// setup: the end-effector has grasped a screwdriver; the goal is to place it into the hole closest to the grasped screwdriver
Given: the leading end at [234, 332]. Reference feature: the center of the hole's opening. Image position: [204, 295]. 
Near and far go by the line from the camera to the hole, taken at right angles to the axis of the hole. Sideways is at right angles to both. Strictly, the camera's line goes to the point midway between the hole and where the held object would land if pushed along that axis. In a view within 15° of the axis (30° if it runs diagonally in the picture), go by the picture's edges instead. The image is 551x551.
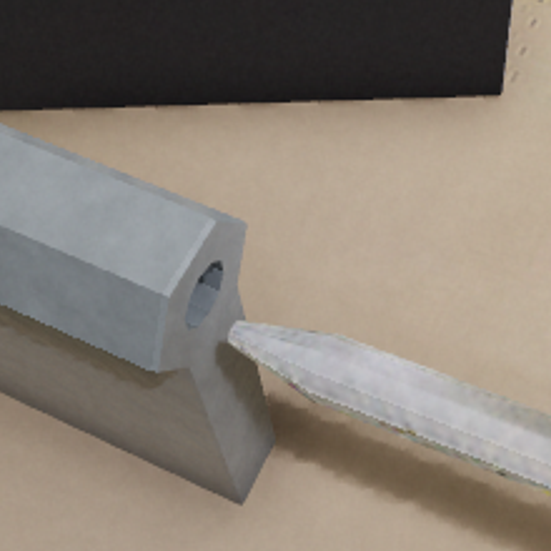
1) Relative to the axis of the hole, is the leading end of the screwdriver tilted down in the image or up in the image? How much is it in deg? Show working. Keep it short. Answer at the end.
Leading end at [234, 332]
20 mm back along its center line: [452, 416]
If it were straight, that would be at [451, 425]
The difference has a component of 9.4 px up in the image
At about 13.32 px/mm, that's 9.4 / 13.32 = 0.7 mm
Its rear end leans asin(0.7 / 20) = 2° that way, so its leading end points down in the image
So: Down, 2 degrees

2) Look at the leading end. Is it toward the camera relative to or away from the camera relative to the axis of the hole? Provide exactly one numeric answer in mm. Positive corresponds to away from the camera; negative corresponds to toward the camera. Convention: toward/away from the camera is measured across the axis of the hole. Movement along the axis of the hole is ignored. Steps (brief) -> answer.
Leading end at [234, 332], hole at [204, 295]
Gap along the axis ≈ 4.4 mm
Pushed straight in, it lands at [189, 313]
Its miss has a component of 6.9 px toward the camera
Scale that way ≈ 4.07 px/mm
Offset = 6.9 / 4.07 = 1.7 mm
So: -1.7

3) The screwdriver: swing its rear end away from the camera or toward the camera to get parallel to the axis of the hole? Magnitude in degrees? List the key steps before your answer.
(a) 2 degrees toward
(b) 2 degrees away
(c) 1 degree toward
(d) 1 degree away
If it were straight, the screwdriver would be seen about 71° from end-on
It's seen about 69° from end-on
Its rear end leans 71 - 69 = 2° toward the camera, so its leading end points away from the camera
So: b
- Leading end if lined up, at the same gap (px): [249, 313]
